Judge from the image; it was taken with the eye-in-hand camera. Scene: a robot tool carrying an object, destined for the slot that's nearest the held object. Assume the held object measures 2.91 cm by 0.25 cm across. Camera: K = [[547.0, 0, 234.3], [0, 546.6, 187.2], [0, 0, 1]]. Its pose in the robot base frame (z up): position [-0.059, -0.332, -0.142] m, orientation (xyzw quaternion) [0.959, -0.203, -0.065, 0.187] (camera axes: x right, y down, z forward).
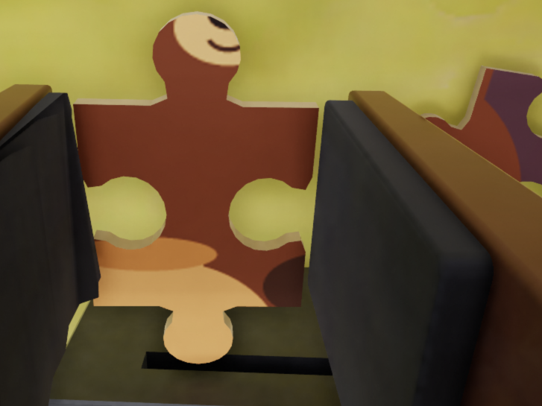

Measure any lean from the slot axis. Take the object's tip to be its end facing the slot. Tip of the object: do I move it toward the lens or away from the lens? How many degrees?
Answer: Toward the lens, 2°
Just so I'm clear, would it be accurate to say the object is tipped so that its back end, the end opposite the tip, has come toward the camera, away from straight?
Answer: Yes
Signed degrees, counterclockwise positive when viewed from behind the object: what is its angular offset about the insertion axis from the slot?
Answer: +4
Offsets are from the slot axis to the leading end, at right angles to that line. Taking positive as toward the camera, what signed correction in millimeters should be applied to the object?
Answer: -1.8 mm
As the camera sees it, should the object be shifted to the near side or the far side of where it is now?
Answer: the far side
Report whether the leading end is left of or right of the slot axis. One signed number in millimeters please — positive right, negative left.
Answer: -6.4
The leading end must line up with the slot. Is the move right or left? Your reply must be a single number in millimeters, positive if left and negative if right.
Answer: -6.4
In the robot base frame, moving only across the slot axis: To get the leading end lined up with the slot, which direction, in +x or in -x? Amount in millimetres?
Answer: +x, 5.7 mm
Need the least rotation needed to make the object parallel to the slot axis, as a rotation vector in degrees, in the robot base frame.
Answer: [-2, 1, 1]
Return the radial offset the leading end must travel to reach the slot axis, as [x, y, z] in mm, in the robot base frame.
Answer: [5.7, -2.6, -2.3]
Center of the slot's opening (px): [240, 363]
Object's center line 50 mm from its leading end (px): [196, 12]
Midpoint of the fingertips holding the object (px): [201, 196]
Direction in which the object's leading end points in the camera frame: [-0.02, 0.91, 0.42]
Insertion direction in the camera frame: [-0.01, 0.92, 0.39]
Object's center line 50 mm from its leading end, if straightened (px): [190, 10]
